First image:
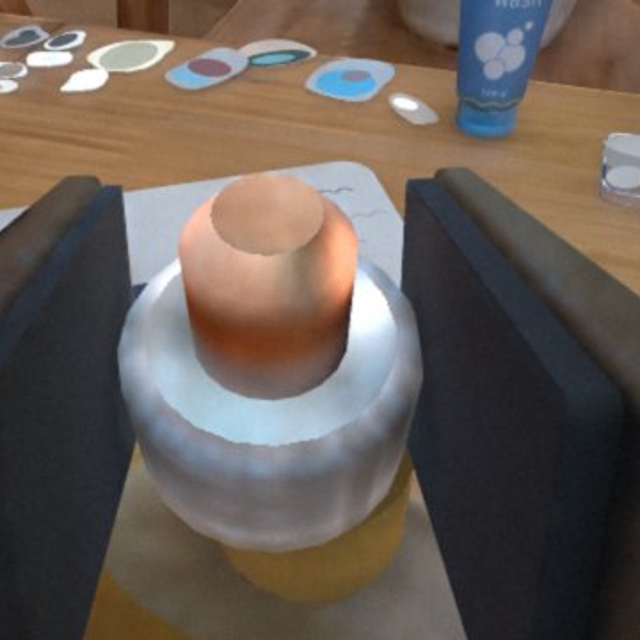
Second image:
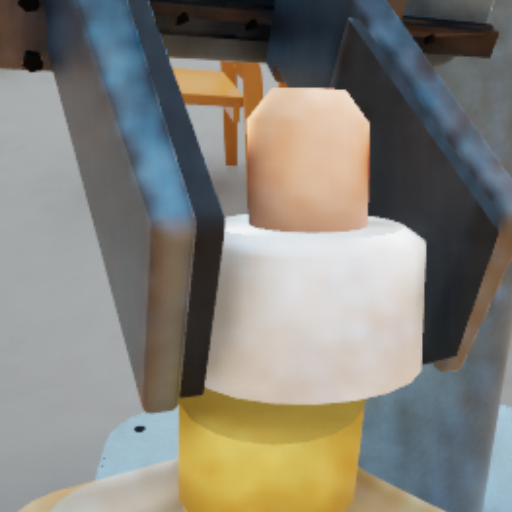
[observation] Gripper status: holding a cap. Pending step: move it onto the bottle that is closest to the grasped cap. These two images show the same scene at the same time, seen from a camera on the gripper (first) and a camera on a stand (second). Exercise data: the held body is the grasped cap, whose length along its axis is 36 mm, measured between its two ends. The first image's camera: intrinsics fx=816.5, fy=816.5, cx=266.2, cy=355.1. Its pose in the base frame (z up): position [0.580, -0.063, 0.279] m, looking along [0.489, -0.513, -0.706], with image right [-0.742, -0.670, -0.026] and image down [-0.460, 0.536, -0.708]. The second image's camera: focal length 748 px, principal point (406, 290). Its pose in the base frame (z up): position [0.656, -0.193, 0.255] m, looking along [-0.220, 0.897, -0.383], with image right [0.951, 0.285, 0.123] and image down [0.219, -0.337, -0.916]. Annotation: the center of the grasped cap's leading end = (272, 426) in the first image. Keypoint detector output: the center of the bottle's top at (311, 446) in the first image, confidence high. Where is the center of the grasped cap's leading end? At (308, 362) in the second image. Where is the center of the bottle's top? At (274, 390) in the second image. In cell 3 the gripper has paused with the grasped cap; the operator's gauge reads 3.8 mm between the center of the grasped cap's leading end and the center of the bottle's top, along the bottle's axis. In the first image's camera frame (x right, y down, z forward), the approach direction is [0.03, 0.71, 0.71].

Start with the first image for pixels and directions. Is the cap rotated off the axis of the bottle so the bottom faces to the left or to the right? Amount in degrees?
1° left
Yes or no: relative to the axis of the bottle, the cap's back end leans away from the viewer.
No
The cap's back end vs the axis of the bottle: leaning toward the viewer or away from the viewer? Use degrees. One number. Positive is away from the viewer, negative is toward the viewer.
-11
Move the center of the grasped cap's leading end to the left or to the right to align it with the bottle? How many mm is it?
4.6 mm right
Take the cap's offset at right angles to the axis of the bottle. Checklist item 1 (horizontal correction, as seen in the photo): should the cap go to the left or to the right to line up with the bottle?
Right
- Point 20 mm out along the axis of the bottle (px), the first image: (313, 325)
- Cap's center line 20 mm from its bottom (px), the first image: (270, 327)
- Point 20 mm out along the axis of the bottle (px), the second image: (283, 253)
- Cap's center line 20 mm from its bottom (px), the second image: (308, 216)
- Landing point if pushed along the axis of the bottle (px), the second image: (306, 386)
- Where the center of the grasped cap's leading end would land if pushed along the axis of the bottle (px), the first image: (273, 446)
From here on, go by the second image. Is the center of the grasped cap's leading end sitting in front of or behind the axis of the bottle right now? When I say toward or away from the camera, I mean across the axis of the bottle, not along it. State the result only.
Behind
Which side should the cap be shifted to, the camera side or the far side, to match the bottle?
The camera side, 1.6 mm.
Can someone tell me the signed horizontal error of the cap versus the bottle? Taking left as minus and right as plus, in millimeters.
+4.3 mm
